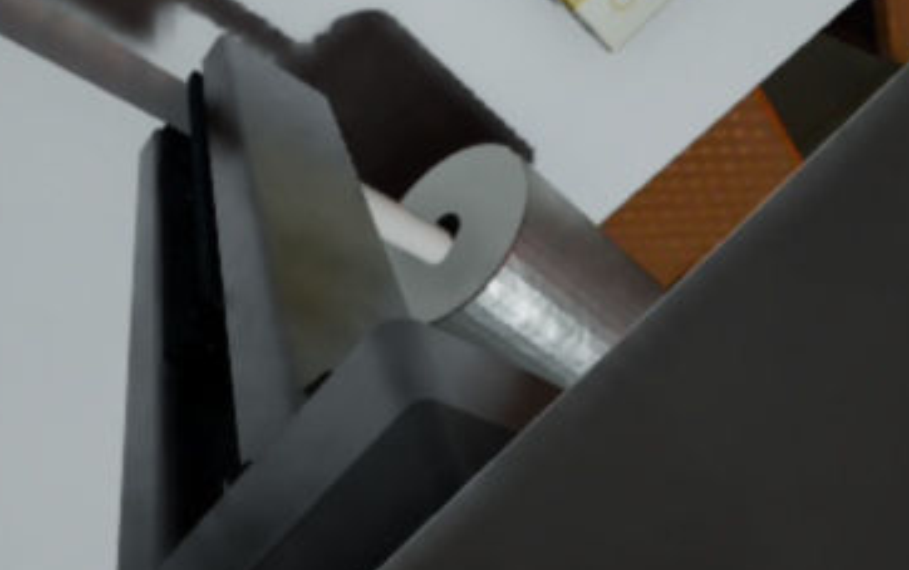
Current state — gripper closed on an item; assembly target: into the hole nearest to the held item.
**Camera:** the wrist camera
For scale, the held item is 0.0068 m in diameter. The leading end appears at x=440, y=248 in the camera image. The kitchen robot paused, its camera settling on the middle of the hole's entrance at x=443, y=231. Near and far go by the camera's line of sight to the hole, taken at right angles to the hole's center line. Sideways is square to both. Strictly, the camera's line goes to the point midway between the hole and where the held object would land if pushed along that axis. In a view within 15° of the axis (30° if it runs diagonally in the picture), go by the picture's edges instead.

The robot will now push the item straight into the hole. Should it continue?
Not yet. Swing the item's tail end 6° up in the image, pivoting on its leading end. Shift the item 2.8 mm up in the image and 9.9 mm away from the camera. Then slide it straight in.
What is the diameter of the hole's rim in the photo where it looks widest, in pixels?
44 px
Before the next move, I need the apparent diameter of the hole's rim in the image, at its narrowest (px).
24 px
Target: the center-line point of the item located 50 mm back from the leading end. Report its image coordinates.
x=195, y=113
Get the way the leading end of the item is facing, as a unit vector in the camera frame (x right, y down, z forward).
[0.73, 0.39, 0.55]
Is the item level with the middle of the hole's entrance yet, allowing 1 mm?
No
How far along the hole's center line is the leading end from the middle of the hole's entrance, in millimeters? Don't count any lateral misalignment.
5.0 mm
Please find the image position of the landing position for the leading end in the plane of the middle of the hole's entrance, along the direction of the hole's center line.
x=457, y=261
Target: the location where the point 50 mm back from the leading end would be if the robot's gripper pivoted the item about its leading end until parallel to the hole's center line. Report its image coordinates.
x=216, y=82
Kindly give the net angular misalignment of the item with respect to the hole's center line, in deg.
7°
